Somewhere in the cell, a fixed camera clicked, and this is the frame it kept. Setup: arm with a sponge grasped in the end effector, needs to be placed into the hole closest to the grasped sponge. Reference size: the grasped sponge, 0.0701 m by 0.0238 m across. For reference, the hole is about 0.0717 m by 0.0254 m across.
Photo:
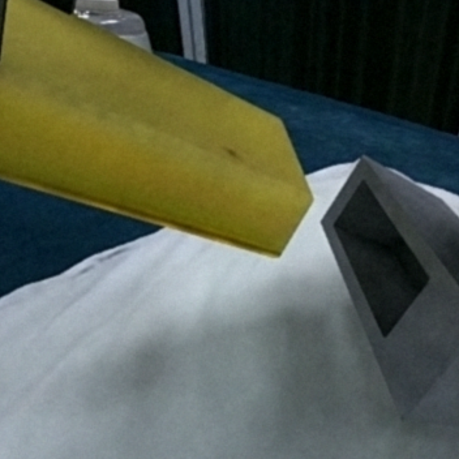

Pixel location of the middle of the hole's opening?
(372, 246)
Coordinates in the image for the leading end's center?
(281, 179)
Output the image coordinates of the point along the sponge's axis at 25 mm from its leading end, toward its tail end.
(210, 150)
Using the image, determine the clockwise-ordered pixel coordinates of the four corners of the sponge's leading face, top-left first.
(282, 119), (316, 200), (279, 261), (257, 166)
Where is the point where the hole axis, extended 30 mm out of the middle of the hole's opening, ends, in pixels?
(299, 217)
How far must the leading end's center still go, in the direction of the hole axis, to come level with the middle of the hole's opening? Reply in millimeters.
33.9 mm
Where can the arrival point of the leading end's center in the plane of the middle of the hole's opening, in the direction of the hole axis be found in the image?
(356, 213)
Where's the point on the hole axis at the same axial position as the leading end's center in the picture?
(289, 213)
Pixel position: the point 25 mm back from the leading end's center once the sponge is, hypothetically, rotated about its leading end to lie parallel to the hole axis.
(211, 148)
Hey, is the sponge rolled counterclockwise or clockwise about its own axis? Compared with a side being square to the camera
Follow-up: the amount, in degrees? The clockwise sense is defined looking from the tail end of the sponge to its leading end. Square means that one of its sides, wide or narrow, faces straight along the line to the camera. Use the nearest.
Clockwise, 21.1°
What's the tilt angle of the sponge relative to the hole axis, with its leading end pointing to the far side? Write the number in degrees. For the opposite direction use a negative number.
0.4
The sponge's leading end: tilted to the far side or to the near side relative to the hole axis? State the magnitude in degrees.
Far side, 0.4°
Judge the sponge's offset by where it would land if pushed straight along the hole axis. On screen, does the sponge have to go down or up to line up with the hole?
Down
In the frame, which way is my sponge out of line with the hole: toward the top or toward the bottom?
top
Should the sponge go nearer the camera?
Yes
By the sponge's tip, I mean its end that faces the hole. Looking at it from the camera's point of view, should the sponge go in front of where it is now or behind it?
front
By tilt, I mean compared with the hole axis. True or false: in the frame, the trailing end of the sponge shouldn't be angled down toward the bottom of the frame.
True
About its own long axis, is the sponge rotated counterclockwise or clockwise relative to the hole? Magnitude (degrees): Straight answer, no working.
Clockwise, 1.3°
